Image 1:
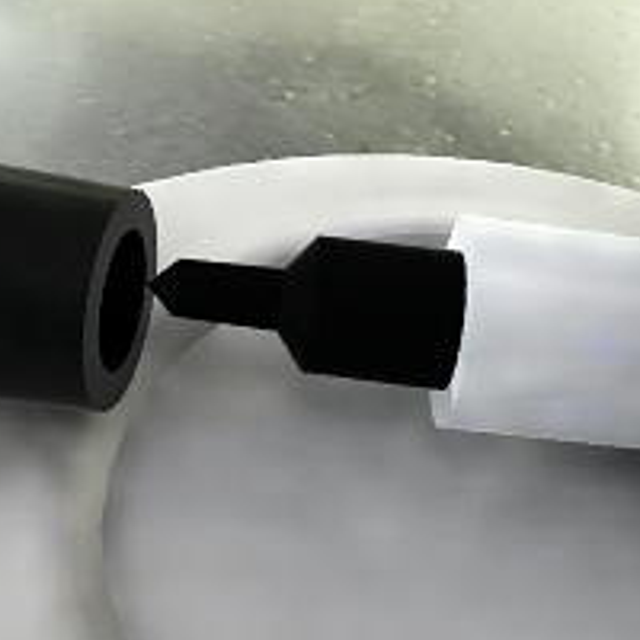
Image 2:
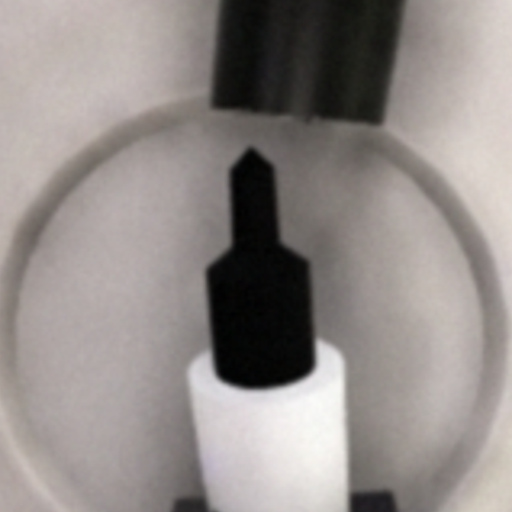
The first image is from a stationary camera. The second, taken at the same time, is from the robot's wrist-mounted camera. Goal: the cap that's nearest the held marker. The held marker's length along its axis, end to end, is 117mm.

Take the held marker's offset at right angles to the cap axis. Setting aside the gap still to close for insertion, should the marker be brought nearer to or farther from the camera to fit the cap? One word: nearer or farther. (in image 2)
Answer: farther
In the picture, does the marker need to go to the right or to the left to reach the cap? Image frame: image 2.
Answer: It needs to go to the right.
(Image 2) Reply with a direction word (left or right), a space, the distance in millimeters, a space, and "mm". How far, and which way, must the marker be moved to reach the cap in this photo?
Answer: right 3.8 mm
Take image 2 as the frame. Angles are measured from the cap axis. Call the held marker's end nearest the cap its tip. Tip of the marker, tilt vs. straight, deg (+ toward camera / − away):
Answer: 5°
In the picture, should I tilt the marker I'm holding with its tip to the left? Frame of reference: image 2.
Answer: No
